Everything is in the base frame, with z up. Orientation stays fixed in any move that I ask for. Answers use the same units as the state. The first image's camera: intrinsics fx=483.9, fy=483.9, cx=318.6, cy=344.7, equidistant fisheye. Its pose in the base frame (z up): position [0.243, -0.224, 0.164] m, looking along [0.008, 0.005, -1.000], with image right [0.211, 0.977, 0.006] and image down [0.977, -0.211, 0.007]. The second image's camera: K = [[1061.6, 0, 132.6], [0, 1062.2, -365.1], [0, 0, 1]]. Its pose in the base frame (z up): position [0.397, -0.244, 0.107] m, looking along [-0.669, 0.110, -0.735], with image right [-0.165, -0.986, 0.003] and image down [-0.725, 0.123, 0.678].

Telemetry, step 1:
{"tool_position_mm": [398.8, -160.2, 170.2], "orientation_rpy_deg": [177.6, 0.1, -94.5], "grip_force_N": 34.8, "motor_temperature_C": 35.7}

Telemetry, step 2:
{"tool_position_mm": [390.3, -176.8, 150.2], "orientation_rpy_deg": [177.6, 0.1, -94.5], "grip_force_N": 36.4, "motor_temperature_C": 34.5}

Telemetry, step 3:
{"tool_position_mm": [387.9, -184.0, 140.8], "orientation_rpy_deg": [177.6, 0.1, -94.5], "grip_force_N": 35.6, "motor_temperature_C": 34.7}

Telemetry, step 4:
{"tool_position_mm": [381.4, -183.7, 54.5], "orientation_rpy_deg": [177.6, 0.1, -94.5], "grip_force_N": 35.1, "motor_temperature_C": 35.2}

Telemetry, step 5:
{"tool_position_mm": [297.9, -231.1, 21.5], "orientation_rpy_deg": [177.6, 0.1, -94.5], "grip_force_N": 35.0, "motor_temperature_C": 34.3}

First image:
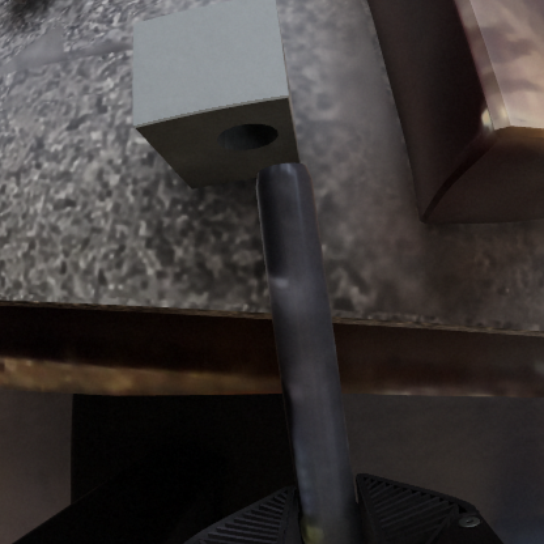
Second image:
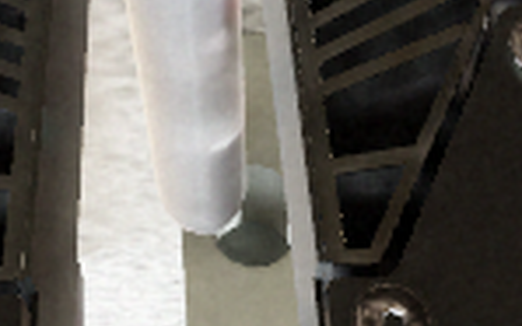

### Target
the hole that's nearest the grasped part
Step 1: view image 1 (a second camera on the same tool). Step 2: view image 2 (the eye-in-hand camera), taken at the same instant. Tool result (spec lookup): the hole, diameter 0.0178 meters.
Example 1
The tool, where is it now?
[297.9, -231.1, 21.5]
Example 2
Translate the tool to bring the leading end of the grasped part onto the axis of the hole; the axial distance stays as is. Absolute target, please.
[297.2, -239.9, 21.3]
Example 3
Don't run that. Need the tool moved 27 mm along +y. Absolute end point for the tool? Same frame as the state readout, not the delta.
[297.9, -204.1, 21.5]
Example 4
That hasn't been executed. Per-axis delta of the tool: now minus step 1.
[-100.9, -70.9, -148.7]
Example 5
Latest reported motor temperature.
34.3 C
